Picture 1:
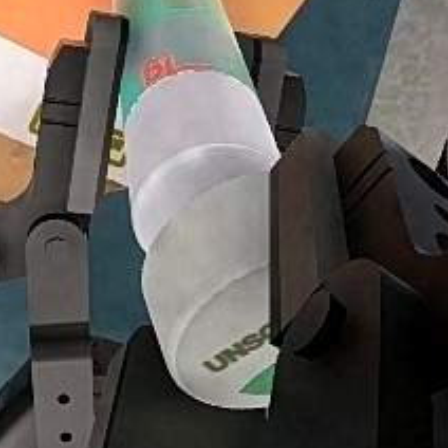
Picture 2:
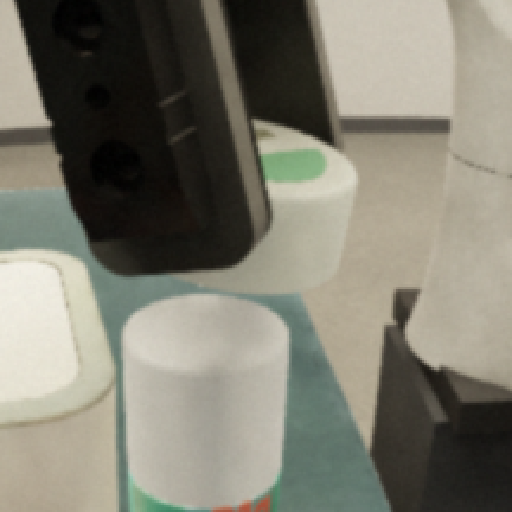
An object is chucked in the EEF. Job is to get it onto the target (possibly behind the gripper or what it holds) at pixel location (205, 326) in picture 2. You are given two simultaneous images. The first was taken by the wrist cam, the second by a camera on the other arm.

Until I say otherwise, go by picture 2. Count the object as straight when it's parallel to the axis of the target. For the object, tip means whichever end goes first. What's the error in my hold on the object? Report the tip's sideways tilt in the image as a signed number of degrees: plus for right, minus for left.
-9°
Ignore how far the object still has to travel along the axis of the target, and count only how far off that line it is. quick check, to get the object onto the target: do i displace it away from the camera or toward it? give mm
toward the camera, 2.7 mm
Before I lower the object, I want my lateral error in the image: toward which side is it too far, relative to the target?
The right.
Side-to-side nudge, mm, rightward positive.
-3.3 mm
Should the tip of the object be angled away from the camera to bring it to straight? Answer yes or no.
no
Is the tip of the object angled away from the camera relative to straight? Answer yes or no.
yes
